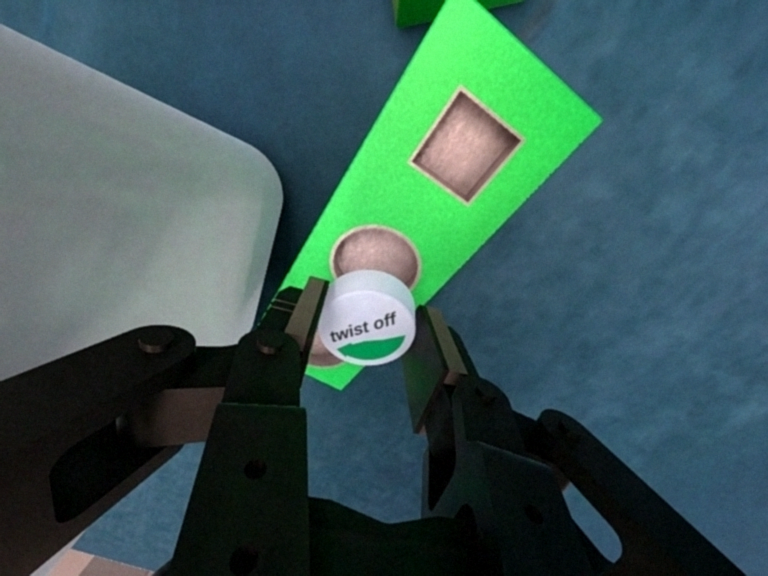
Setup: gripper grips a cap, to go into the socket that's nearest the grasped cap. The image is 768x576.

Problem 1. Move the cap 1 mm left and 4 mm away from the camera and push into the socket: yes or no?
No. That move goes the wrong way. Tilt the cap's tail end 4° left and 3° away from the camera, pivoting on its leading end. Shift the cap 1 mm left and 4 mm towards the camera. Then slide it straight in.
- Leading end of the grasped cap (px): [368, 309]
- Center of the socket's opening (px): [375, 267]
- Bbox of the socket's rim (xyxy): [333, 228, 417, 300]
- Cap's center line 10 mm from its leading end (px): [367, 327]
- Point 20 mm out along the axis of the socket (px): [369, 296]
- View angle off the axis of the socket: 32°
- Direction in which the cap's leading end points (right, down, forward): [0.00, -0.55, 0.83]
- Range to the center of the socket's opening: 13.4 cm
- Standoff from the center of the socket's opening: 23 mm
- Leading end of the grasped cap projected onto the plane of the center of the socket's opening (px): [375, 274]
